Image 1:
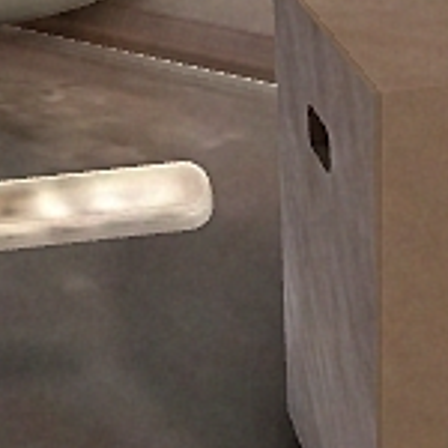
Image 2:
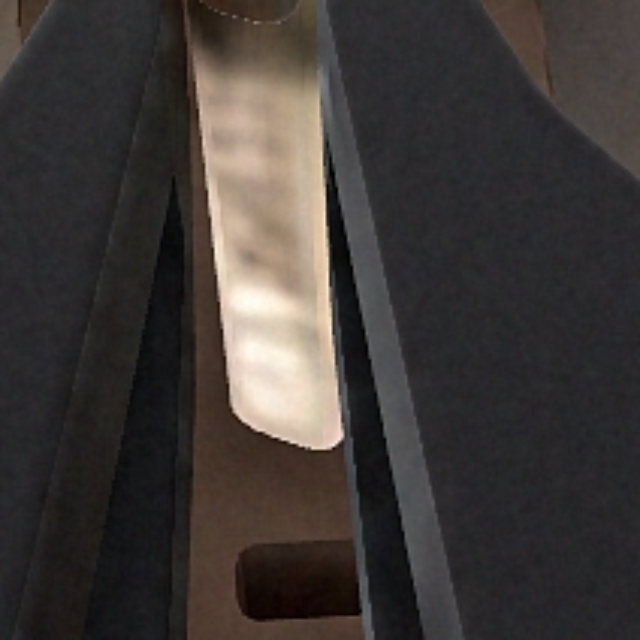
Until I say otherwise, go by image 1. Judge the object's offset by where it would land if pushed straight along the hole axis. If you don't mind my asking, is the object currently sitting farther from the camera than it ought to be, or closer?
farther
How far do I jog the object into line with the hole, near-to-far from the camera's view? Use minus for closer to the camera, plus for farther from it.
-2.4 mm
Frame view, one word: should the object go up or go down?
up
